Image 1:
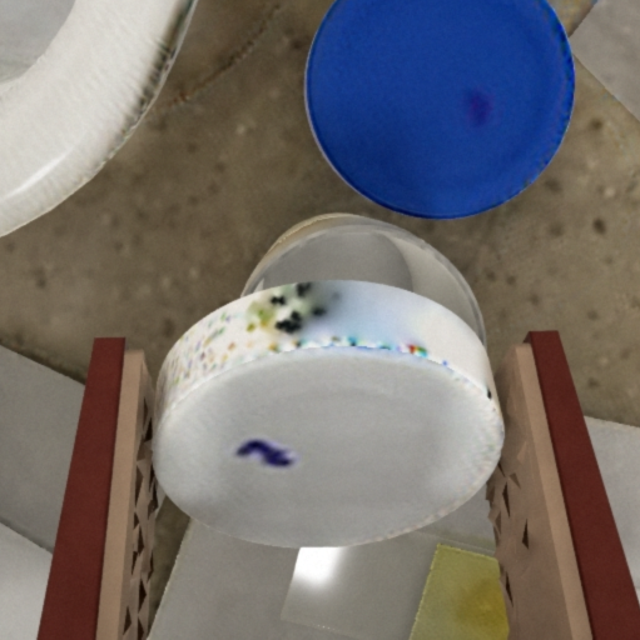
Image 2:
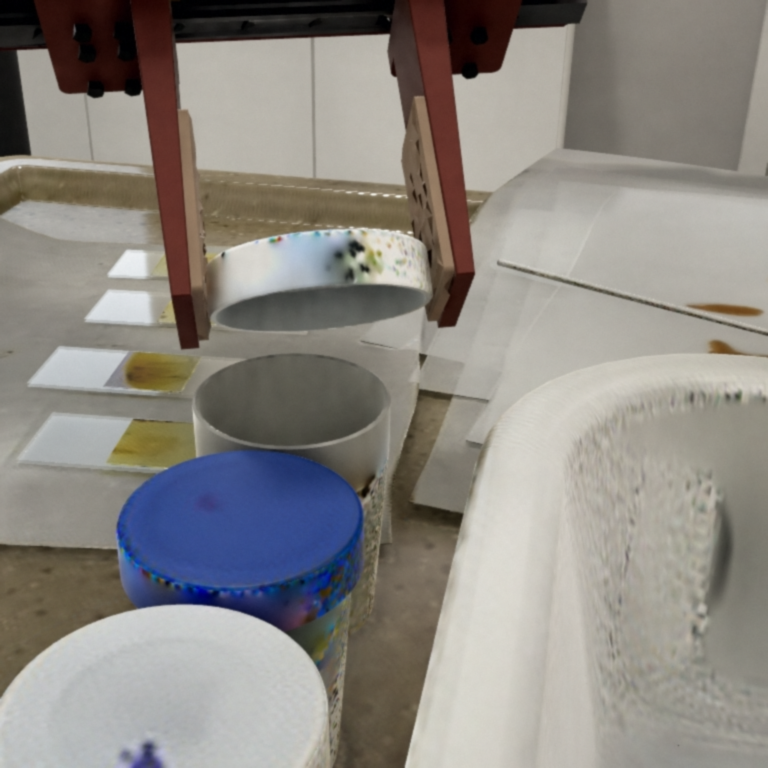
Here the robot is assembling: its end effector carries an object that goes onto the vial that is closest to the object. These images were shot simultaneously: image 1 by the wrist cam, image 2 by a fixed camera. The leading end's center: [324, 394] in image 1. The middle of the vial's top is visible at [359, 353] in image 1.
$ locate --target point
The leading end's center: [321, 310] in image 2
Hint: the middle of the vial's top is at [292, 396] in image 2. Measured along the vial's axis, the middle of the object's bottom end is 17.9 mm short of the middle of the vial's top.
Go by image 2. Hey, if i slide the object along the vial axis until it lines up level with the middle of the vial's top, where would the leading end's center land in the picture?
[322, 392]
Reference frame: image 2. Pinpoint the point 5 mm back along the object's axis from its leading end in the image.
[318, 284]
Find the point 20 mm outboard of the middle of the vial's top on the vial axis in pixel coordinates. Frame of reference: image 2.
[289, 303]
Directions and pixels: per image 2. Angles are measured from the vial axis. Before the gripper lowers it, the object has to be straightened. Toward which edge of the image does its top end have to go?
Right
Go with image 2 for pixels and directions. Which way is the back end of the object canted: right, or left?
It's canted left.
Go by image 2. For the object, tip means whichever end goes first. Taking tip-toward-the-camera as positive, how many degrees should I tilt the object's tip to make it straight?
-36 degrees
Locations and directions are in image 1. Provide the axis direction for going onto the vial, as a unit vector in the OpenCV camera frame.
[-0.05, -0.06, 1.00]
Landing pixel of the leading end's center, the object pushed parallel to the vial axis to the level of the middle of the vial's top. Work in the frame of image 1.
[318, 358]
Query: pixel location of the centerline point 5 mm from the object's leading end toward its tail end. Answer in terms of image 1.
[327, 427]
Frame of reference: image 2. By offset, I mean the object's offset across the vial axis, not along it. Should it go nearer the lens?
Yes
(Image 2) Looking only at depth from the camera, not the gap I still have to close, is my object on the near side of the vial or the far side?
It's on the far side.
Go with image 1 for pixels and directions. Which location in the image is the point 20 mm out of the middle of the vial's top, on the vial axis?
[373, 393]
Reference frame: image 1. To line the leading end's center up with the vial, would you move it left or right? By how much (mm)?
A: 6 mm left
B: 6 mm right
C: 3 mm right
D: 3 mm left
B
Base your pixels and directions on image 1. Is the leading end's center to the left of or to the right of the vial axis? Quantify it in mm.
left, 6 mm
